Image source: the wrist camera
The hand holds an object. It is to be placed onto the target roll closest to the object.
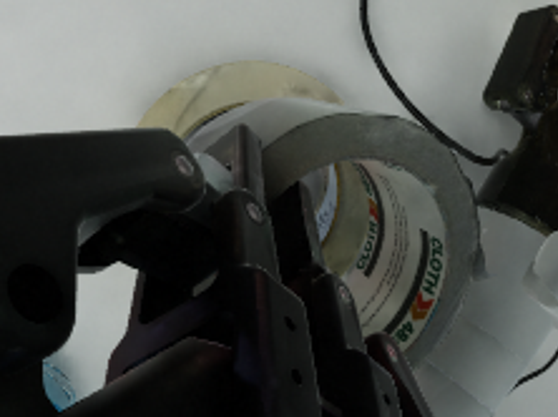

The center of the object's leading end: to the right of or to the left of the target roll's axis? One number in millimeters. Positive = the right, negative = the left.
2.8
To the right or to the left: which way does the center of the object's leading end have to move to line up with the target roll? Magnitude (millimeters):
2.8 mm left
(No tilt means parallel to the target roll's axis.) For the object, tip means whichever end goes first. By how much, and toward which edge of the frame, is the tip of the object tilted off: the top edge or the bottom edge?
8° toward the top edge
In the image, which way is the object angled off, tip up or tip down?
Tip up
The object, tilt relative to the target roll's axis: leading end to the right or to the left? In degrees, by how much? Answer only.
7 degrees left
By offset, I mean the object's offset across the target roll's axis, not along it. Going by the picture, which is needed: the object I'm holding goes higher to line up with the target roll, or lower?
higher
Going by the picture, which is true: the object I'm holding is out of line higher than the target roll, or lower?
lower
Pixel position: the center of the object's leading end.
(280,234)
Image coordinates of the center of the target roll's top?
(253,195)
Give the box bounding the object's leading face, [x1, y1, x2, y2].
[146, 97, 394, 351]
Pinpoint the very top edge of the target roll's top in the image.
(253,59)
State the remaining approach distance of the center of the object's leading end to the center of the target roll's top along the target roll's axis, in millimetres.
Hard to tell from nearly end-on: probably 13 to 37 mm. A side view would help.
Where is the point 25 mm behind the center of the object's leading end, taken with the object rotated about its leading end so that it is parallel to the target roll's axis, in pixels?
(301,249)
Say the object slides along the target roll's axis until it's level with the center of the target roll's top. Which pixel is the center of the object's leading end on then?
(259,219)
